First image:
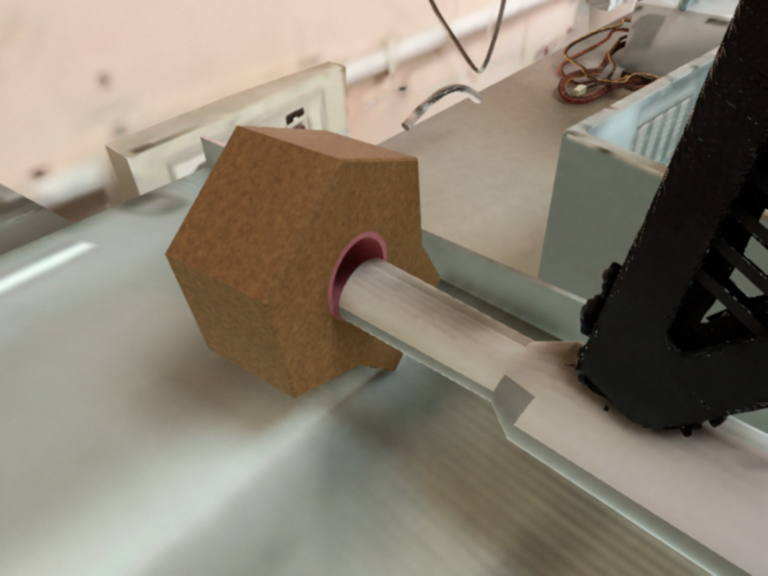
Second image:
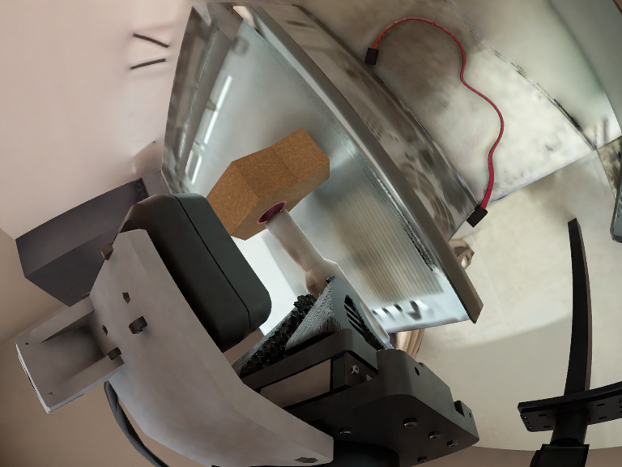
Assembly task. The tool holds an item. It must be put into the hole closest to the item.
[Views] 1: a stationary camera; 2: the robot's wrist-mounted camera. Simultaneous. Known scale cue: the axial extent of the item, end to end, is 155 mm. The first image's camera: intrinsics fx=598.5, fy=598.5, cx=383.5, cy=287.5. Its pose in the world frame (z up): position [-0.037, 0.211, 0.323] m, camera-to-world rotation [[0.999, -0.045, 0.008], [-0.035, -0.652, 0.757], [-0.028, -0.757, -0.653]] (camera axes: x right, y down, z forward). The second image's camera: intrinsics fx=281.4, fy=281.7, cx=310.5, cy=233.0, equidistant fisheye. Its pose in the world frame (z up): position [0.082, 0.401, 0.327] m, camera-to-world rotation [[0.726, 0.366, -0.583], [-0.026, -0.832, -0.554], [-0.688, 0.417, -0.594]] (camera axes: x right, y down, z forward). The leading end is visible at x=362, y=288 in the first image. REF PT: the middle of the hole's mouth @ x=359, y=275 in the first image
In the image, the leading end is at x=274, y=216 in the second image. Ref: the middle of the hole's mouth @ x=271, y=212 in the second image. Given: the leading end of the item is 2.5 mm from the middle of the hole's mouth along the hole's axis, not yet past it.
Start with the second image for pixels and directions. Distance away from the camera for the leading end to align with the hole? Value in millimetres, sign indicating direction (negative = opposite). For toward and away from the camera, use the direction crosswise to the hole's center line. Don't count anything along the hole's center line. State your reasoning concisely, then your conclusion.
The second image: leading end at x=274, y=216, hole at x=271, y=212
The first image: leading end at x=362, y=288, hole at x=359, y=275
Let g be the gap along the axis, d the offset away from the second image's camera, and s the offset to the right in the second image
s ≈ 0.0 mm
In the second image it looks 3.0 mm out along the axis: 0.96 g + 0.27 d = 3.0
In the first image it looks 2.4 mm across the axis (down is positive): 0.98 d + 0.18 s = 2.4
Solving: g = 2.4 mm, d = 2.4 mm
Answer: -2.4
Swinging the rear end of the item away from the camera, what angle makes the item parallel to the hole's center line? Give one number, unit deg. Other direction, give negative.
-5
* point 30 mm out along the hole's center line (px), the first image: x=475, y=325
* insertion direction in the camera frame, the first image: [-0.82, -0.35, 0.45]
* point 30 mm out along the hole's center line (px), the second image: x=300, y=251
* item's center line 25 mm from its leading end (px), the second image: x=298, y=248
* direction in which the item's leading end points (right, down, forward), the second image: [-0.60, -0.80, 0.04]
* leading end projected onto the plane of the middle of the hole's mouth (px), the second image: x=272, y=213
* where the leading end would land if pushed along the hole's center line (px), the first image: x=354, y=285
